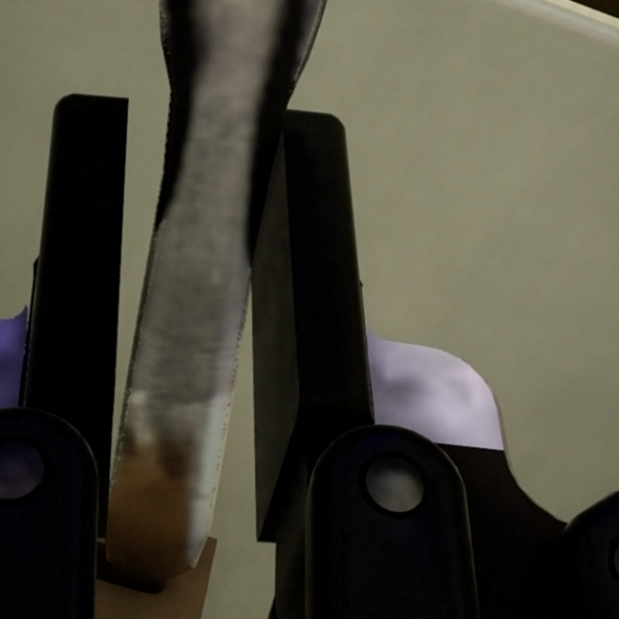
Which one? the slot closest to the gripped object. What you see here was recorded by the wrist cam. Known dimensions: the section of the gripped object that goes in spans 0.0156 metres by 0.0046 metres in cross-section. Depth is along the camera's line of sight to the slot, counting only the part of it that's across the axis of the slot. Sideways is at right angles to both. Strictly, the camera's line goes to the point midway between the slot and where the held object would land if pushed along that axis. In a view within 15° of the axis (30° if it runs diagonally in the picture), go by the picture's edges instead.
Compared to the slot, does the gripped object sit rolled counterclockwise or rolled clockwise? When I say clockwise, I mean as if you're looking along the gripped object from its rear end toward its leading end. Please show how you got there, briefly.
Across its leading end, its midline runs from (124, 571) to (173, 575)
Matched to the slot, that would run from (124, 568) to (173, 578)
So it's rolled about 8° counterclockwise
Final answer: Counterclockwise

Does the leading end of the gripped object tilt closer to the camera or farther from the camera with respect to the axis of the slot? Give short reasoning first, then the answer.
Leading end at (148, 573)
50 mm back along its center line: (174, 416)
If it were straight, that would be at (243, 409)
The difference has a component of 35.6 px closer to the camera
At about 6.21 px/mm, that's 35.6 / 6.21 = 5.7 mm
Its rear end leans asin(5.7 / 50) = 7° that way, so its leading end points farther from the camera
Final answer: Farther

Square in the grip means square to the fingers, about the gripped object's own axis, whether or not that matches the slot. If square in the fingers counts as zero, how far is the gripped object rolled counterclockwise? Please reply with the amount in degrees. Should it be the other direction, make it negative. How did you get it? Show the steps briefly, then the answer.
Across its leading end, its midline runs from (124, 571) to (173, 575)
Square in the fingers, that would run from (123, 572) to (173, 574)
So it's rolled about 2° clockwise
Final answer: -2

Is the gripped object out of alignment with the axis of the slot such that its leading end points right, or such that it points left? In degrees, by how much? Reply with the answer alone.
Right, 9°
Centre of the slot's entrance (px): (115, 565)
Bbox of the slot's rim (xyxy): [62, 538, 168, 593]
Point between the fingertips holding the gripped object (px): (208, 174)
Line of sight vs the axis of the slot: 29°
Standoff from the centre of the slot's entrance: 1.1 mm
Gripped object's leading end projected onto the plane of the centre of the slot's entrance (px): (147, 576)
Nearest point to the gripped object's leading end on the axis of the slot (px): (117, 562)
